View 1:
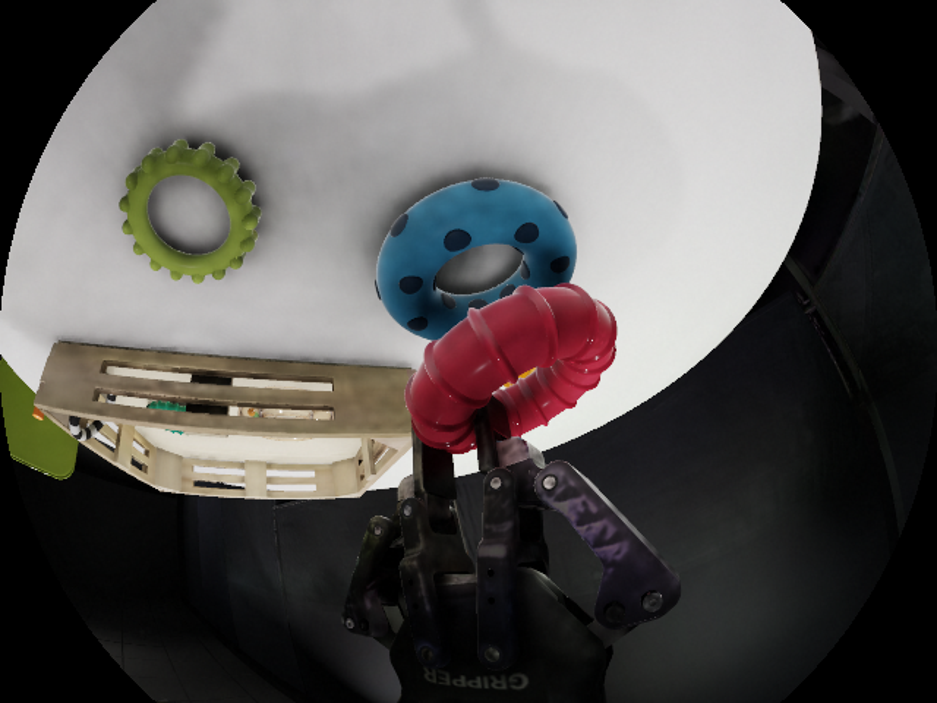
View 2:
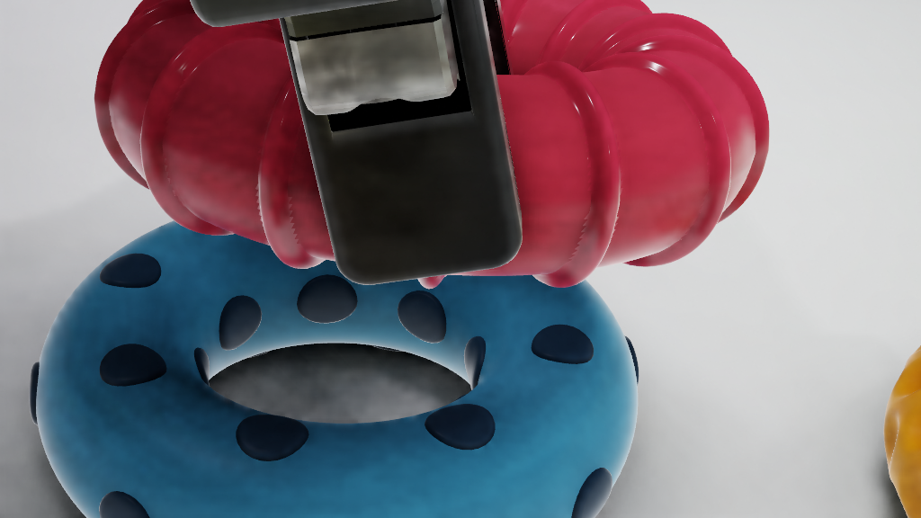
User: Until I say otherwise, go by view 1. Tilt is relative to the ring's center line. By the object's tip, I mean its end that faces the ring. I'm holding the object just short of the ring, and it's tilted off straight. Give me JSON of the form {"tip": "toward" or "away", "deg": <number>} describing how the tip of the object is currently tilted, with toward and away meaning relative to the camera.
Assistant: {"tip": "away", "deg": 1.8}

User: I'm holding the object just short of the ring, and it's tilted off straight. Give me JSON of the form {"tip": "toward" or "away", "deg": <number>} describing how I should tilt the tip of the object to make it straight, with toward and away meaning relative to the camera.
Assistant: {"tip": "toward", "deg": 1.8}

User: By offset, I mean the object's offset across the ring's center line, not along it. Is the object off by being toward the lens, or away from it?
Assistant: Away from the lens, 14 mm.

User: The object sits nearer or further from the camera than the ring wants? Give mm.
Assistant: Further, 14 mm.

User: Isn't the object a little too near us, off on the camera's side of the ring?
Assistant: No

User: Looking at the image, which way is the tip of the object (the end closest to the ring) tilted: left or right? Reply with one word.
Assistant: left

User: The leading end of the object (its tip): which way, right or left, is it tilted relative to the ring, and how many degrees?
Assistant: Left, 10.9°
